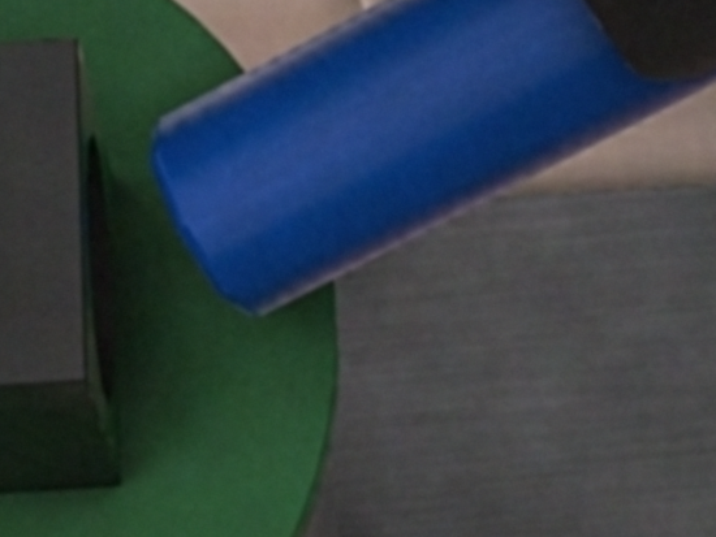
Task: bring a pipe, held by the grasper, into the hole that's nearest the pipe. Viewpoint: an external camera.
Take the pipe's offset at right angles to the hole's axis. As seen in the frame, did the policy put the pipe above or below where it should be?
Above

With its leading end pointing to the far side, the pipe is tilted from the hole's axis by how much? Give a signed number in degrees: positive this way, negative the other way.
10

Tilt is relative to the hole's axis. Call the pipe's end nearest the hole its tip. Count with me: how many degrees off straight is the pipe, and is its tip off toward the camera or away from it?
10 degrees, away from the camera.

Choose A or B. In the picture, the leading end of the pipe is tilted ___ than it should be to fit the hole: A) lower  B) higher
A

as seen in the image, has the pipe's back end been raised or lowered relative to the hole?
it's been raised.
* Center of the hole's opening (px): (99, 269)
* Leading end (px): (198, 223)
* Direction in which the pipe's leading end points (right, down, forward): [-0.87, 0.46, 0.19]
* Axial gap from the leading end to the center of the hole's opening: 11.0 mm
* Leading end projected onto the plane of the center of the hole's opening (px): (95, 229)
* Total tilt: 25°
